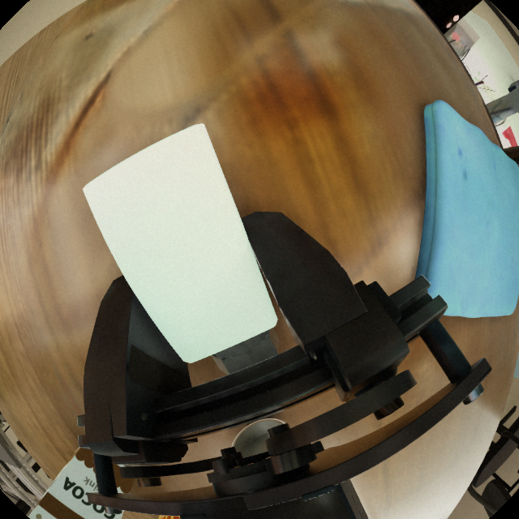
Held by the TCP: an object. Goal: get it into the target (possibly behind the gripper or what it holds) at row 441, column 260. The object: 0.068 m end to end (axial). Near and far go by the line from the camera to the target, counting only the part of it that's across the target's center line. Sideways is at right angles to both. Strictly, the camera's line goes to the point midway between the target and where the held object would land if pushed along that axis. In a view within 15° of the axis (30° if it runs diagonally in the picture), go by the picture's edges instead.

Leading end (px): (249, 355)
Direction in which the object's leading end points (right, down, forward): [0.41, 0.90, 0.15]
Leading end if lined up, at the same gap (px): (211, 374)
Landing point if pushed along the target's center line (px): (291, 425)
